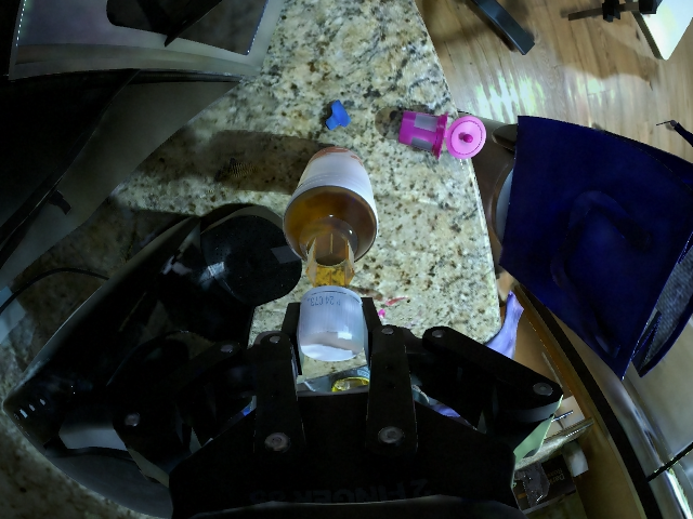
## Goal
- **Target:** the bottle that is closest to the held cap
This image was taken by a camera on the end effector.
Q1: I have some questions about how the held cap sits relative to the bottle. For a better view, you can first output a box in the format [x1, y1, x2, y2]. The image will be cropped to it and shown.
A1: [260, 190, 420, 350]
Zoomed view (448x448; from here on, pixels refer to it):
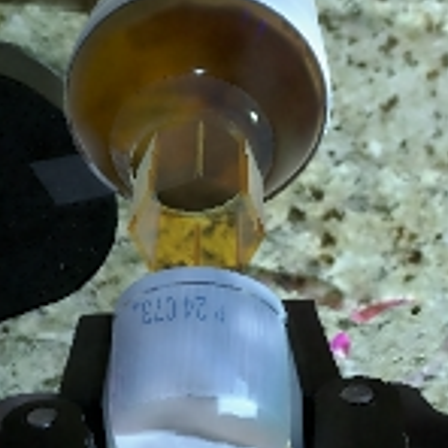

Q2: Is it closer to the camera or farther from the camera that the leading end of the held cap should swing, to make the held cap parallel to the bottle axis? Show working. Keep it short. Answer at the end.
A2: If it were straight, the held cap would be seen about 39° from end-on
It's seen about 55° from end-on
Its tail end leans 55 - 39 = 16° farther from the camera, so its leading end points closer to the camera
=> Farther

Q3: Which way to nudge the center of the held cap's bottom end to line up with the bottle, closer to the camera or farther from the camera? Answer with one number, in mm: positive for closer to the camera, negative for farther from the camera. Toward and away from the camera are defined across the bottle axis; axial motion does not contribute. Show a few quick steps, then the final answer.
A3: Leading end at (199, 320), bottle at (196, 232)
Gap along the axis ≈ 15.9 mm
Pushed straight on, it lands at (202, 267)
Its miss has a component of 34.4 px farther from the camera
Scale that way ≈ 4.35 px/mm
Offset = 34.4 / 4.35 = 7.9 mm
=> 7.9

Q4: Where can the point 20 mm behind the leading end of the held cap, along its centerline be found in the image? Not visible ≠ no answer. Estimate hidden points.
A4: (197, 419)

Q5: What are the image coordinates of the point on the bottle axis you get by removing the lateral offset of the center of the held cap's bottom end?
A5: (193, 284)
